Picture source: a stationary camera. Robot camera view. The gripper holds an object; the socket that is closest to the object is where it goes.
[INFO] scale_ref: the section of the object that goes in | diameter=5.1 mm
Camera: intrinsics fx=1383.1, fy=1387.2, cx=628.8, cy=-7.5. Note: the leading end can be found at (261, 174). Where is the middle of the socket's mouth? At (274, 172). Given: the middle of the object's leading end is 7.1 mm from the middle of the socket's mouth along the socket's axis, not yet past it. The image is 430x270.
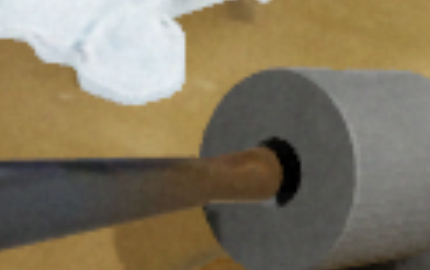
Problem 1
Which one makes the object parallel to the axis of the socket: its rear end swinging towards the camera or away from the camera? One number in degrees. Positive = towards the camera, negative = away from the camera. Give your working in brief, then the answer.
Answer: If it were straight, the object would be seen about 42° from end-on
It's seen about 43° from end-on
Its rear end leans 43 - 42 = 1° away from the camera, so its leading end points towards the camera
So: 1
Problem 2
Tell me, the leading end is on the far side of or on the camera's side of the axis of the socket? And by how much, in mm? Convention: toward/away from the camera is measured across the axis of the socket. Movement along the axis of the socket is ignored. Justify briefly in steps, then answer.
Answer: Leading end at (261, 174), socket at (274, 172)
Gap along the axis ≈ 7.1 mm
Pushed straight in, it lands at (311, 170)
Its miss has a component of 37.9 px towards the camera
Scale that way ≈ 7.87 px/mm
Offset = 37.9 / 7.87 = 4.8 mm
So: 4.8 mm to the camera's side
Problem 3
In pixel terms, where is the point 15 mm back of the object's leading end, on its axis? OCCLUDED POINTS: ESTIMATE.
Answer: (134, 187)
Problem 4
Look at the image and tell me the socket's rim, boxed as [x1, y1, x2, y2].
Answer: [247, 136, 301, 208]
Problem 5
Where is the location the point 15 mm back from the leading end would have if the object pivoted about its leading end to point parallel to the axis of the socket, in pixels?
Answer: (135, 183)
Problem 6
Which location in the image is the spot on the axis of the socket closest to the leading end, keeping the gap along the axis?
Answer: (222, 176)
